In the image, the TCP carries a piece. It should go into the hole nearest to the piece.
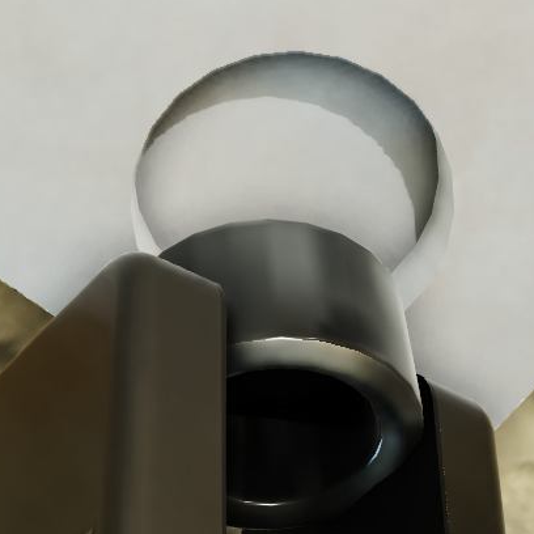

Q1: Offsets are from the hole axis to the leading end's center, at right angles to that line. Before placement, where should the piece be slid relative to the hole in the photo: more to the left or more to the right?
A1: It should be slid more to the right.
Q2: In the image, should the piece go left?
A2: No
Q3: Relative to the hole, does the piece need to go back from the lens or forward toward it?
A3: Forward toward the lens, 5.7 mm.
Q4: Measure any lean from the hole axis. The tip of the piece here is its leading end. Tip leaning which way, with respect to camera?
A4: Toward the camera.
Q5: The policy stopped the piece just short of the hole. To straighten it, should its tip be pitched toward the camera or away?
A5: Its tip should be pitched away from the camera.
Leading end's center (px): (263, 317)
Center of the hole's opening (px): (294, 208)
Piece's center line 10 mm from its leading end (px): (274, 425)
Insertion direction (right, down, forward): [-0.09, -0.39, 0.92]
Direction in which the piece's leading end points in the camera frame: [-0.10, -0.68, 0.73]
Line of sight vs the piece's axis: 46°
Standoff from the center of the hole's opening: 5.5 mm
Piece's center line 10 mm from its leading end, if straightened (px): (272, 384)
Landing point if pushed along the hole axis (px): (259, 285)
